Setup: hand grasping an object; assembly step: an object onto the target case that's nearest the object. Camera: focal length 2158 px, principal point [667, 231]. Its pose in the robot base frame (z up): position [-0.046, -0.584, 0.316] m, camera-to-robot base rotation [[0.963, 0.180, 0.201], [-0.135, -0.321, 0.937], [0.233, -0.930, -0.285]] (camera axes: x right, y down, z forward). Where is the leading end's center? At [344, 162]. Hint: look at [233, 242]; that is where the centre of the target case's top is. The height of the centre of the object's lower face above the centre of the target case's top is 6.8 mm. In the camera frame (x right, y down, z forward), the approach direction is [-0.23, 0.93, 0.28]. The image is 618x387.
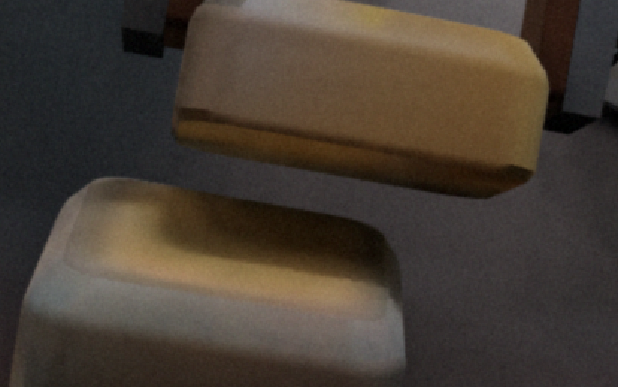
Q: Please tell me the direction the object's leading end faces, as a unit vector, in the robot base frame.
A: [0.01, -0.37, -0.93]

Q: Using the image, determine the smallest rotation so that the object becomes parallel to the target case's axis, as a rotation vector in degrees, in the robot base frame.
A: [22, 1, 0]

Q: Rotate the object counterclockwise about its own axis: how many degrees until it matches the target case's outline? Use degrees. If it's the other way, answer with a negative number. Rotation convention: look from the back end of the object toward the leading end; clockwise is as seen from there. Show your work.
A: Across its leading end, its midline runs from [170, 131] to [512, 192]
Matched to the target case, that would run from [170, 131] to [513, 192]
So it's rolled about 1° counterclockwise
Answer: -1

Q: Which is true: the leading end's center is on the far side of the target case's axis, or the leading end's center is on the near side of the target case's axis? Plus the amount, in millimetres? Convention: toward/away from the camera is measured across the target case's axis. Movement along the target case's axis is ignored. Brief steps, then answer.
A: Leading end at [344, 162], target case at [233, 242]
Gap along the axis ≈ 6.8 mm
Pushed straight on, it lands at [331, 228]
Its miss has a component of 32.3 px to the far side
Scale that way ≈ 3.39 px/mm
Offset = 32.3 / 3.39 = 9.5 mm
Answer: far side, 9.5 mm

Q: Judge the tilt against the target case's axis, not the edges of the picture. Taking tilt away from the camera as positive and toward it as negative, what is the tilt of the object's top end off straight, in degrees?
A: +22°

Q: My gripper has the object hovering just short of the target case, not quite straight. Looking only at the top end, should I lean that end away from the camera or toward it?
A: Toward the camera.

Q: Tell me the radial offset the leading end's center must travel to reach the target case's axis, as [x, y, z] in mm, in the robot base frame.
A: [-9.0, -9.3, 0.0]

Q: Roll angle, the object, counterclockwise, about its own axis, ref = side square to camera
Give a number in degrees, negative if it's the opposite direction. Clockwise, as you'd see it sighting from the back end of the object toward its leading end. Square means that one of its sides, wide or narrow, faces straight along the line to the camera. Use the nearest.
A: 4

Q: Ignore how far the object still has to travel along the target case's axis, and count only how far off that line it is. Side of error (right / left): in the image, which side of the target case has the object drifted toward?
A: Right

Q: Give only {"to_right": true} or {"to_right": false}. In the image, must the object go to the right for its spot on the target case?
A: {"to_right": false}

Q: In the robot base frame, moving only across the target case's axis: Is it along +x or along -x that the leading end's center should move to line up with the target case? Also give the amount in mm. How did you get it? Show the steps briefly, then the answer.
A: Move right ≈ -8.8 mm, along [1.00, -0.03, 0.00]
Move to the far side ≈ -9.5 mm, along [0.03, 1.00, 0.00]
x: -8.8 × 1.0 + -9.5 × 0.03 = -9.1 mm
Answer: -x, 9.1 mm

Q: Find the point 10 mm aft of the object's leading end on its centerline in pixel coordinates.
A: [361, 61]

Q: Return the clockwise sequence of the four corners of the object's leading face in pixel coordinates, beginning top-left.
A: [172, 113], [542, 181], [486, 203], [168, 146]

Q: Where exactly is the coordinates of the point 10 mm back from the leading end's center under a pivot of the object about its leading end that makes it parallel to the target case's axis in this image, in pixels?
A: [364, 64]
